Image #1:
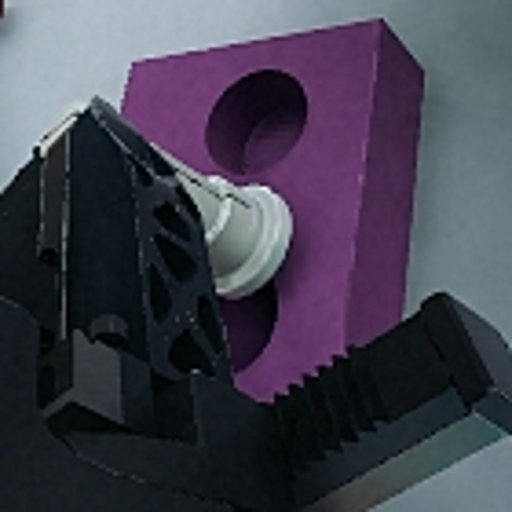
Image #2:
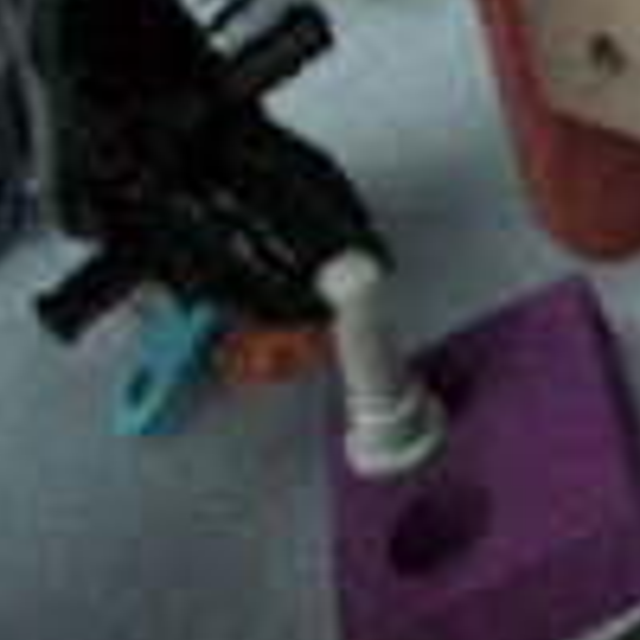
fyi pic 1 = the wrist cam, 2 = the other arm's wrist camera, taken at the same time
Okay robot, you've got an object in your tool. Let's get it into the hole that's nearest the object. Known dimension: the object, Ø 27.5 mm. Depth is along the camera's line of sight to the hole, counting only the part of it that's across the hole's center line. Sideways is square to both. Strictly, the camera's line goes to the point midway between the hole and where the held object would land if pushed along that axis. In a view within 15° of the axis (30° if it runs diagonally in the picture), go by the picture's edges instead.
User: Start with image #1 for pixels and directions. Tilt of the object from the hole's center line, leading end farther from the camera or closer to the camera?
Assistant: closer
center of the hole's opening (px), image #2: [424, 403]
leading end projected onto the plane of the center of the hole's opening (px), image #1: [257, 250]
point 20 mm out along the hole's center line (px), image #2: [391, 349]
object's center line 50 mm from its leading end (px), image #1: [88, 146]
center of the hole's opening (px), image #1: [220, 311]
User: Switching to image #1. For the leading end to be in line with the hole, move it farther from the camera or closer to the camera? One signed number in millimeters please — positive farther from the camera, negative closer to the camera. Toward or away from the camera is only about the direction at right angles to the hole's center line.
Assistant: 1.6
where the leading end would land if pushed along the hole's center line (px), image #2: [404, 451]
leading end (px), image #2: [399, 443]
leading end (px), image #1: [250, 246]
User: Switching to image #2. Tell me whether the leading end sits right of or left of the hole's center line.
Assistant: left
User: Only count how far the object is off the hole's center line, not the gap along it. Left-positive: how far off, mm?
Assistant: 11.4 mm
